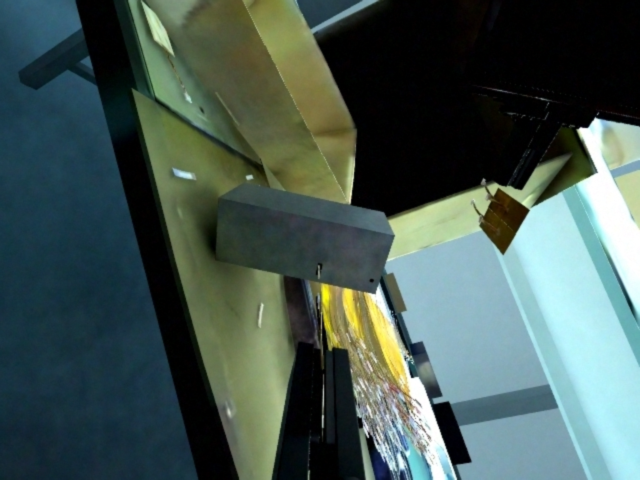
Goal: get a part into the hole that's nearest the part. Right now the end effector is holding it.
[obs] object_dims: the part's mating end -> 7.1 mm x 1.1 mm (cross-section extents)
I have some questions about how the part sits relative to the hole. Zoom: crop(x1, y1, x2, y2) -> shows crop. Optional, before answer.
crop(270, 220, 370, 320)
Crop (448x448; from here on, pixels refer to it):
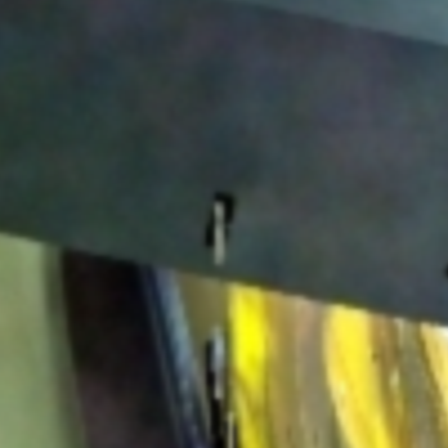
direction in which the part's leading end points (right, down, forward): [-0.01, -0.38, 0.92]
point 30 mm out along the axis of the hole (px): (203, 329)
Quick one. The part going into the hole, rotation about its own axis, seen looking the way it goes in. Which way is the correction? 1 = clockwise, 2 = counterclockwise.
1
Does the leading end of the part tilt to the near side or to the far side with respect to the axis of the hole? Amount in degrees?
far side, 1 degree
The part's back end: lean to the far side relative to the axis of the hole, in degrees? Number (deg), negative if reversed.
-1
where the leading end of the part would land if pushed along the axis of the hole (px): (219, 219)
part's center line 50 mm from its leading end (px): (223, 425)
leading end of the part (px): (219, 223)
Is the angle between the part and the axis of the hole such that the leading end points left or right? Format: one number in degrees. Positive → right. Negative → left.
-5
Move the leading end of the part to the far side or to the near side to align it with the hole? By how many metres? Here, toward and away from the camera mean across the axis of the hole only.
0.000 m
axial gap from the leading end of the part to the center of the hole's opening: 0.001 m
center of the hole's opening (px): (220, 221)
